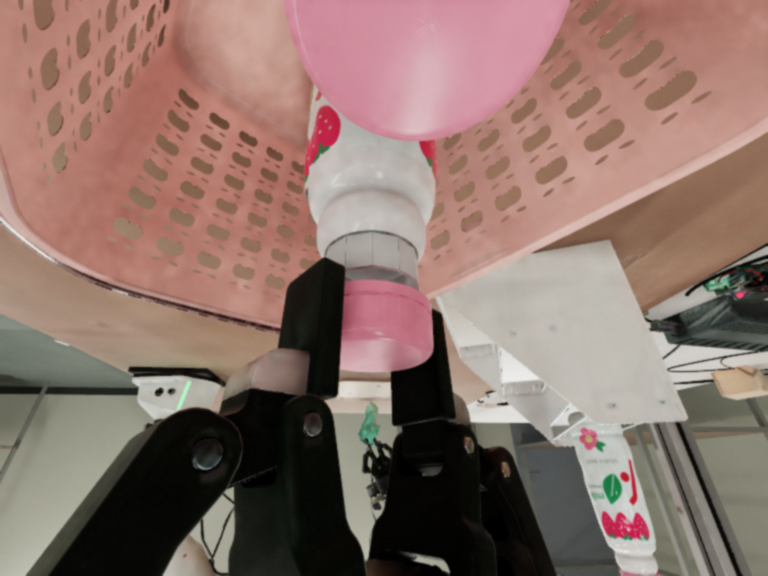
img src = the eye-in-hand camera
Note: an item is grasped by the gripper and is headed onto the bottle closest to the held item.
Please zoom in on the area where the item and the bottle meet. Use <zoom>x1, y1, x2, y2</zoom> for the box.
<zoom>300, 190, 520, 410</zoom>
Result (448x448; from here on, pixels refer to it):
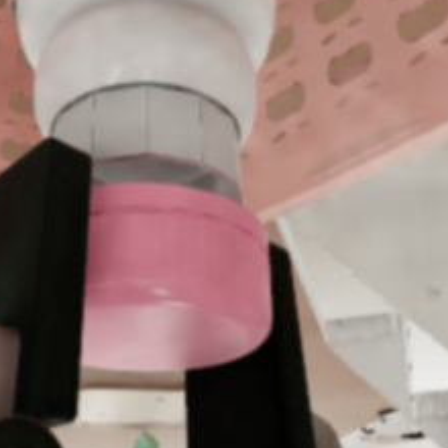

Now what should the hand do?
Shift the item 3.5 mm away from the viewer. Then push it straight on.

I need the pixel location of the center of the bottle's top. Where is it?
(145, 208)

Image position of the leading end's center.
(144, 244)

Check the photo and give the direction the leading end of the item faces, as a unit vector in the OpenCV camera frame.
[0.01, -0.88, 0.48]

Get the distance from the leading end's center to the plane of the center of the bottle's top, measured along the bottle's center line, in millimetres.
8.7 mm

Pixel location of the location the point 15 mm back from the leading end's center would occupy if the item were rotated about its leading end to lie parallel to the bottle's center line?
(143, 332)

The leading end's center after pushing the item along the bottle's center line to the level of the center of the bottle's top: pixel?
(145, 198)
